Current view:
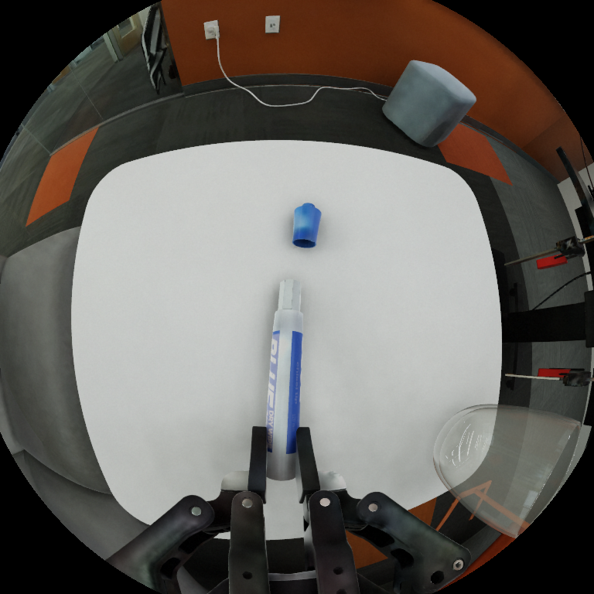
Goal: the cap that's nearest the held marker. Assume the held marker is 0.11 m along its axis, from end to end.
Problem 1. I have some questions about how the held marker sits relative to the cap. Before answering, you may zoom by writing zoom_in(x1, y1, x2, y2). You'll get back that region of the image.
zoom_in(220, 190, 390, 360)
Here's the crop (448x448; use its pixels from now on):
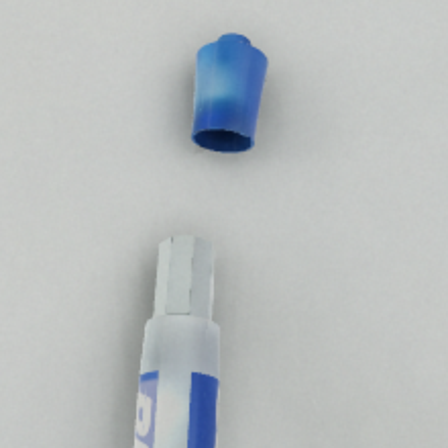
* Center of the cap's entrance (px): [222, 141]
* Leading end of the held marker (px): [187, 248]
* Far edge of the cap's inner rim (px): [220, 151]
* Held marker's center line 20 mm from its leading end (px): [182, 331]
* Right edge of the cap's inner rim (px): [251, 144]
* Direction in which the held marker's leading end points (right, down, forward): [0.05, -0.92, 0.38]
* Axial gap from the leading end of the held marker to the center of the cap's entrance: 28.4 mm
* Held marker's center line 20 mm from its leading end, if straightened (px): [176, 335]
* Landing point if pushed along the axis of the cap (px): [202, 133]
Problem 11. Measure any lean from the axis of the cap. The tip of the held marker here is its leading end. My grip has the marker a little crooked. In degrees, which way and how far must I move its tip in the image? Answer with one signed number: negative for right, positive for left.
-3°
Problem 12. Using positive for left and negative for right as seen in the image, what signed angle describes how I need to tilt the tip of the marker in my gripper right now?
-3°
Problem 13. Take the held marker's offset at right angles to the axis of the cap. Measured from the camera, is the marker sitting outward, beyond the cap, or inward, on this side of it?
Inward
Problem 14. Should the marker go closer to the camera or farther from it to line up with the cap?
Farther
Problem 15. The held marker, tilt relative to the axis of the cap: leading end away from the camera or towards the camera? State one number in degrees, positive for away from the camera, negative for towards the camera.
14
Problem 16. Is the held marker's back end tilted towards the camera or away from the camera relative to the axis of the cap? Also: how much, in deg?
Towards, 14 degrees
